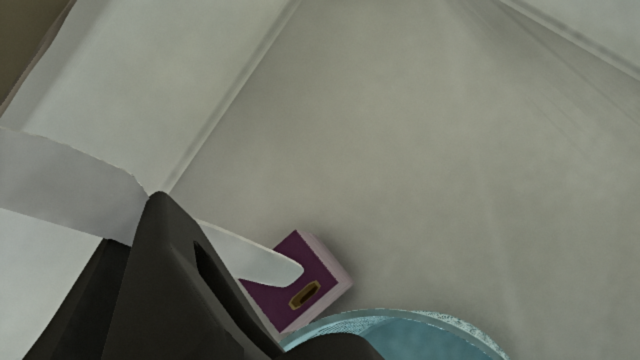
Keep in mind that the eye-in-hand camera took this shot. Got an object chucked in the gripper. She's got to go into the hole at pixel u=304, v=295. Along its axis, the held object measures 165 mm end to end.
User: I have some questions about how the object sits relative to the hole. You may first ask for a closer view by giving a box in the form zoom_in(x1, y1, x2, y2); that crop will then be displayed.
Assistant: zoom_in(210, 190, 350, 330)
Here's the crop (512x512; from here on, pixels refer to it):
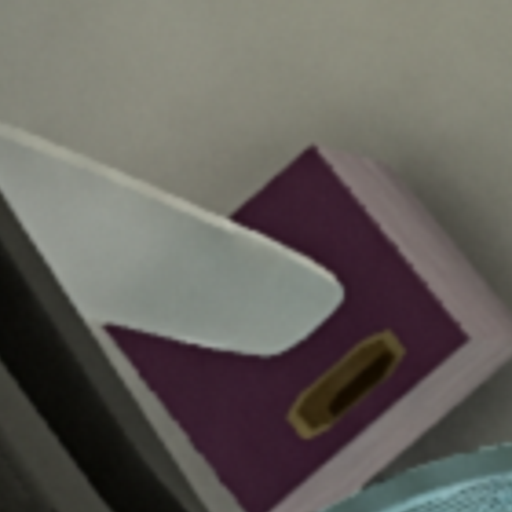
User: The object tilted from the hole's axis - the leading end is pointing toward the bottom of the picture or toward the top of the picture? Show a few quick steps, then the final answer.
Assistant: Leading end at x=311, y=319
50 mm back along its center line: x=53, y=224
If it were straight, that would be at x=129, y=314
The difference has a component of 90.6 px toward the top of the picture
At about 13.93 px/mm, that's 90.6 / 13.93 = 6.5 mm
Its tail end leans asin(6.5 / 50) = 7° that way, so its leading end points toward the bottom of the picture
Answer: Down
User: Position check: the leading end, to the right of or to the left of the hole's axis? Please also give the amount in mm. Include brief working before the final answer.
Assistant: Leading end at x=311, y=319, hole at x=346, y=384
Gap along the axis ≈ 32.7 mm
Pushed straight in, it lands at x=394, y=322
Its miss has a component of 48.6 px to the right
Scale that way ≈ 9.58 px/mm
Offset = 48.6 / 9.58 = 5.1 mm
Answer: 5.1 mm right
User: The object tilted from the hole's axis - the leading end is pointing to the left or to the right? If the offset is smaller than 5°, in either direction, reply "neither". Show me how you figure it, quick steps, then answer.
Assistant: Leading end at x=311, y=319
50 mm back along its center line: x=53, y=224
If it were straight, that would be at x=129, y=314
The difference has a component of 81.8 px to the left
At about 13.12 px/mm, that's 81.8 / 13.12 = 6.2 mm
Its tail end leans asin(6.2 / 50) = 7° that way, so its leading end points to the right
Answer: Right
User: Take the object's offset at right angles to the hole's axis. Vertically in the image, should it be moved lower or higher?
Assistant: Lower
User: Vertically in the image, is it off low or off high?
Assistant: High
